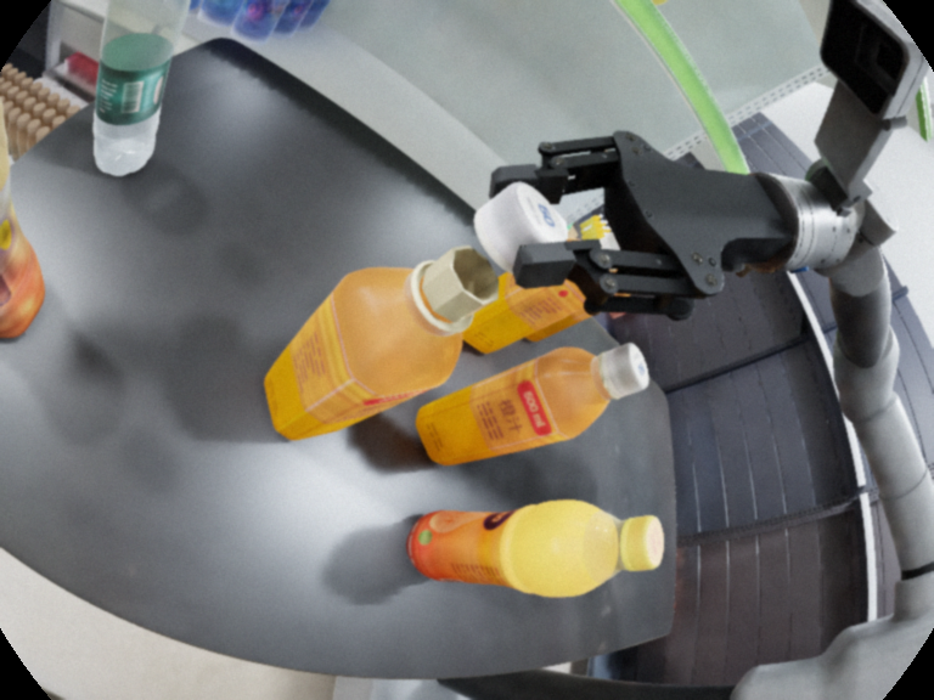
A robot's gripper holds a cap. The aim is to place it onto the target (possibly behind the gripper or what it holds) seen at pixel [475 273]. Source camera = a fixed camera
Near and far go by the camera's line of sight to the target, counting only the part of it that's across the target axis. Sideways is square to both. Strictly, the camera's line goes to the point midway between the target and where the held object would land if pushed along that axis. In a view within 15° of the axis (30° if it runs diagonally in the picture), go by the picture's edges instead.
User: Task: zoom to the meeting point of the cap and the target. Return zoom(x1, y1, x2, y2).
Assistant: zoom(410, 190, 560, 340)
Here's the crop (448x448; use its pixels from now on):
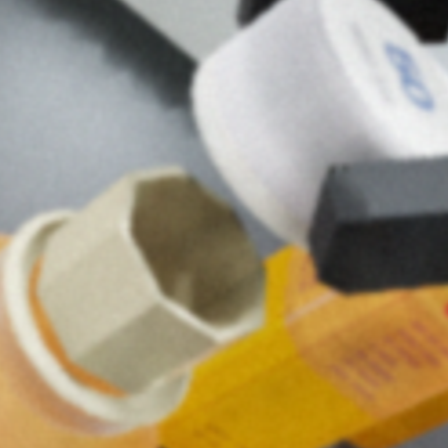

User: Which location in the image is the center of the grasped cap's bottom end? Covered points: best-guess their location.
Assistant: x=280, y=153

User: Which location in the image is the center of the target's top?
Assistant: x=197, y=250

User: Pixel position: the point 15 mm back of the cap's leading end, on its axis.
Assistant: x=363, y=95

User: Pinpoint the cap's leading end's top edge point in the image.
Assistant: x=209, y=58

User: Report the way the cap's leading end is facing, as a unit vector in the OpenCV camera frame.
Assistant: [-0.66, 0.35, 0.67]

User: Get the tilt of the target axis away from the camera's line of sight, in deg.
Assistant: 55 degrees

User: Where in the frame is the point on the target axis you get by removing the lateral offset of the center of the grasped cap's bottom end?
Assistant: x=249, y=215

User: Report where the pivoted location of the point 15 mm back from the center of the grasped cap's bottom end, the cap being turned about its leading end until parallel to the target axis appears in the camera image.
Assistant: x=364, y=95

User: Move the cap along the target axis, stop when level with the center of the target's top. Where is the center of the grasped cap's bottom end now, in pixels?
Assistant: x=232, y=186

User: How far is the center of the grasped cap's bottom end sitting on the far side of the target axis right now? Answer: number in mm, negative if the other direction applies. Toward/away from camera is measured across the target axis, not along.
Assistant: 16.0

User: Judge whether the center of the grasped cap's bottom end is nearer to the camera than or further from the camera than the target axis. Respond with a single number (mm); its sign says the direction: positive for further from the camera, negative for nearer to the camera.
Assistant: 16.0

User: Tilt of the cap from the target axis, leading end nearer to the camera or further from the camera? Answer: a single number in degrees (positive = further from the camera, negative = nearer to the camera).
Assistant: 0

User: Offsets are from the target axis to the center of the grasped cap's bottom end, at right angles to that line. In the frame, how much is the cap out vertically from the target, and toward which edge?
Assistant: 4.4 mm, toward the top edge

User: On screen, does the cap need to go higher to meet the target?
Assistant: No

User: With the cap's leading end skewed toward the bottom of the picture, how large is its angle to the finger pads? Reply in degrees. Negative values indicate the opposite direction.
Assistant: 0
